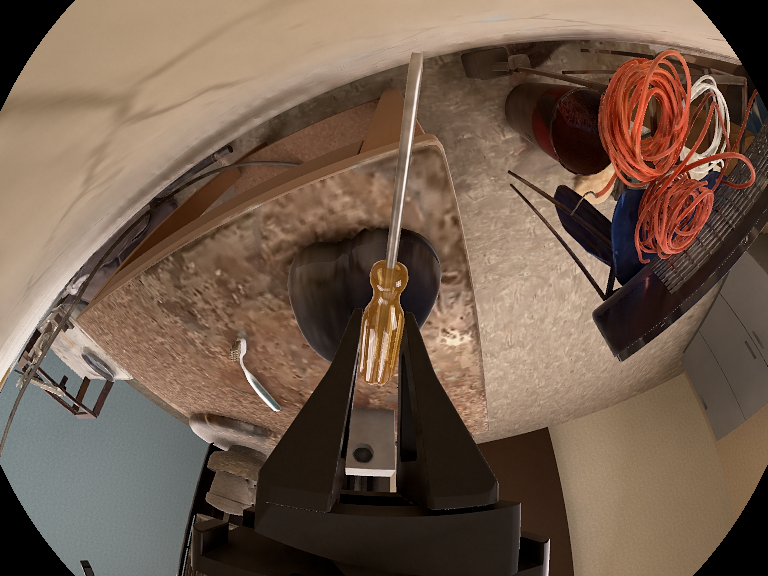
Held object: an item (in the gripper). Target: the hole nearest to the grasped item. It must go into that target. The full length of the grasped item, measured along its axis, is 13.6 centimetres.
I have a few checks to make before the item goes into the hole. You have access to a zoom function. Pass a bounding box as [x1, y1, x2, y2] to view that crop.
[240, 300, 490, 550]
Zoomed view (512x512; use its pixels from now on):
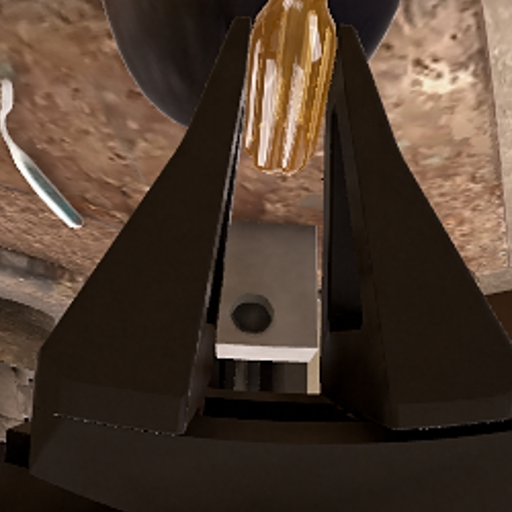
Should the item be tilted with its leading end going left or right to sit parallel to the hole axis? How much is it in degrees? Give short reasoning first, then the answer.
Leading end at [278, 154]
30 mm back along its center line: [289, 72]
If it were straight, that would be at [290, 81]
The difference has a component of 2.7 px left
At about 4.78 px/mm, that's 2.7 / 4.78 = 0.6 mm
Its rear end leans asin(0.6 / 30) = 1° that way, so its leading end points right
Final answer: 1° left
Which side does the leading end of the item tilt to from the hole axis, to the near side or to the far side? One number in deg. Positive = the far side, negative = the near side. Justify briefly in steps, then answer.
If it were straight, the item would be seen about 31° from end-on
It's seen about 35° from end-on
Its rear end leans 35 - 31 = 4° to the far side, so its leading end points to the near side
Final answer: -4
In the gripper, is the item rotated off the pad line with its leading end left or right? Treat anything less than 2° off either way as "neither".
neither
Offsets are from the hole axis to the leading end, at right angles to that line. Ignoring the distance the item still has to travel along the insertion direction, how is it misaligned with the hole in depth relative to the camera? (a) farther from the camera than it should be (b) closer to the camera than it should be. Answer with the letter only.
a
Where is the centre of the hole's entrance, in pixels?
[252, 313]
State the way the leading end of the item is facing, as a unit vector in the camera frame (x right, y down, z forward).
[-0.09, 0.79, 0.61]
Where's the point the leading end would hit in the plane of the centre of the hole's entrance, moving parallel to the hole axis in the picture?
[252, 310]
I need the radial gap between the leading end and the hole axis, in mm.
1.5
